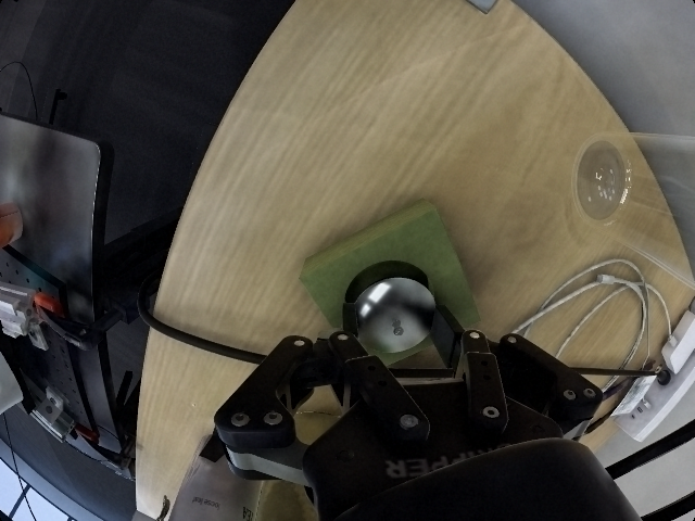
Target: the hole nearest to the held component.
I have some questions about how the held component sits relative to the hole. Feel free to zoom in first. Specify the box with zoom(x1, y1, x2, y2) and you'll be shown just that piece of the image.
zoom(290, 190, 490, 390)
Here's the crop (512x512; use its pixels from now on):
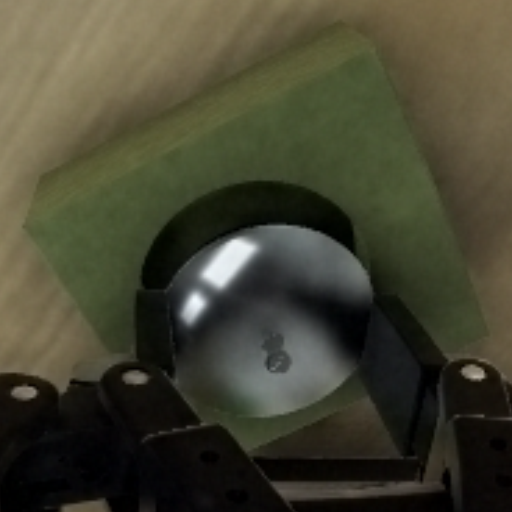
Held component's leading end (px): [262, 311]
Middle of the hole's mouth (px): [256, 290]
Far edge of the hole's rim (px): [280, 380]
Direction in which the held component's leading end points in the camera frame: [-0.02, -0.34, 0.94]
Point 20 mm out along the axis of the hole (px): [269, 336]
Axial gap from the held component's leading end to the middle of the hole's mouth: 2.0 mm
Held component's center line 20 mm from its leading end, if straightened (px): [275, 359]
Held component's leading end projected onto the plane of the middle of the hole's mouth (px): [261, 307]

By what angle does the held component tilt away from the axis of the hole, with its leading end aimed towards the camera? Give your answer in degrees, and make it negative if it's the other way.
-1

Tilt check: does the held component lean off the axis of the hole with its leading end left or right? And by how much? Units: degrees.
Left, 1°

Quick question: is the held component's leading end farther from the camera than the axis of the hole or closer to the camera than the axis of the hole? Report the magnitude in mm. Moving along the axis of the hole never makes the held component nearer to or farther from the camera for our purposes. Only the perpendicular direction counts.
Farther, 4.8 mm

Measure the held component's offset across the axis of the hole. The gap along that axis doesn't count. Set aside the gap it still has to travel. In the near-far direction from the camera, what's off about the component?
It's too far from the camera.
